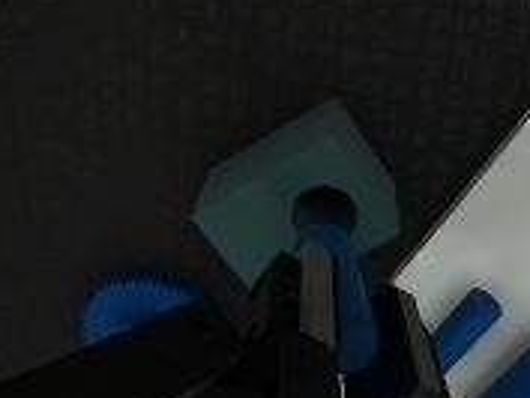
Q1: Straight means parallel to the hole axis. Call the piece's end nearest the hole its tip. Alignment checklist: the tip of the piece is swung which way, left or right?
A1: left

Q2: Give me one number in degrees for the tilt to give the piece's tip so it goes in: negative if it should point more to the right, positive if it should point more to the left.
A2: -7°

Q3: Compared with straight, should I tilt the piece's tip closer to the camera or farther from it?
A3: Closer to the camera.

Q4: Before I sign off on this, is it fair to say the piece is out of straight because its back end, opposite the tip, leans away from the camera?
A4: No

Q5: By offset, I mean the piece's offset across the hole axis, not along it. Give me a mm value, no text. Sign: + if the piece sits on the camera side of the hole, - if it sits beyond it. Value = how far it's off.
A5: -3.9

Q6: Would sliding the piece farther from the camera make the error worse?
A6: Yes
